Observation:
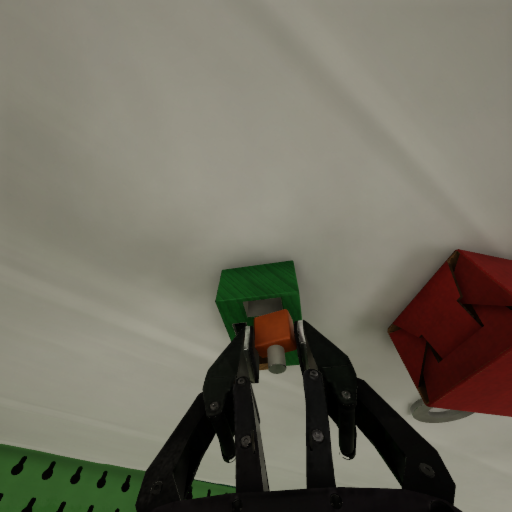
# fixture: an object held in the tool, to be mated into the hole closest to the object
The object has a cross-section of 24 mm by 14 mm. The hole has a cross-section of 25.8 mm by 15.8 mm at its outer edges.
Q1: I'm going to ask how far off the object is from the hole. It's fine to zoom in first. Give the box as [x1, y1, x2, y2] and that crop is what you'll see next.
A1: [210, 260, 330, 380]
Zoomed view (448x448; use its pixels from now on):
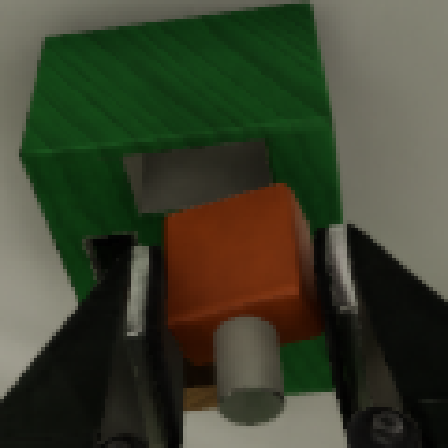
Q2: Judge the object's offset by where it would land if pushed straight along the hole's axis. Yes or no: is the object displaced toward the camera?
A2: No
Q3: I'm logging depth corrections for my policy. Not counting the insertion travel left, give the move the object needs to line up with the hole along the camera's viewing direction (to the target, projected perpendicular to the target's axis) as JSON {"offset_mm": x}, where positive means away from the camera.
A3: {"offset_mm": -3}
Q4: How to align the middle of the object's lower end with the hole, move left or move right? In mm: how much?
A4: Left, 6 mm
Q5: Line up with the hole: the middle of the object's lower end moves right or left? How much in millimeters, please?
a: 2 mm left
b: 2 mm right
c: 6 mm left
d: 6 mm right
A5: c
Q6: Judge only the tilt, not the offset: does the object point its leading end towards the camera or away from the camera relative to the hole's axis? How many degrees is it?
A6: Away, 1 degree
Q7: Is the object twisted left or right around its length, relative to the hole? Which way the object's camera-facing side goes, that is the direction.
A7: Left
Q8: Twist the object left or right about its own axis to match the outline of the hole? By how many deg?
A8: Right, 12 degrees
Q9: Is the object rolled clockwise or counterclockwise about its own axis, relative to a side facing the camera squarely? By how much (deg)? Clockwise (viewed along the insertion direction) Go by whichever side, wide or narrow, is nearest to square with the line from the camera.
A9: Counterclockwise, 17 degrees
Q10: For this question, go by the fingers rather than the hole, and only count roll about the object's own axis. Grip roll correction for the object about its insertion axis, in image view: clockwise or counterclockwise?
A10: clockwise
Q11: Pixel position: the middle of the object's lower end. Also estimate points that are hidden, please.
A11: (234, 216)
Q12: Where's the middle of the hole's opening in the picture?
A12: (199, 180)
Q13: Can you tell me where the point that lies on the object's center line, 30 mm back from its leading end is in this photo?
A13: (248, 369)
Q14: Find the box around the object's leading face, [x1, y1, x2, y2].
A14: [162, 175, 306, 254]
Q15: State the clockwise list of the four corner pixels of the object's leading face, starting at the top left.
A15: (162, 210), (284, 175), (306, 221), (189, 254)
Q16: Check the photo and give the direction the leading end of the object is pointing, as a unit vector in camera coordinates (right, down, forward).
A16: [-0.01, -0.56, 0.83]
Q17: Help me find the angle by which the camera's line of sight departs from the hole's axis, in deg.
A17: 48 degrees
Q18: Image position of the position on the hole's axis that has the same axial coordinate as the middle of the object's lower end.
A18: (199, 205)
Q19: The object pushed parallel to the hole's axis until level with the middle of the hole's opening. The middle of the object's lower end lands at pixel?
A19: (233, 191)
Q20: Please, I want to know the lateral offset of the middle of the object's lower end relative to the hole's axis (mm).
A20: 7 mm
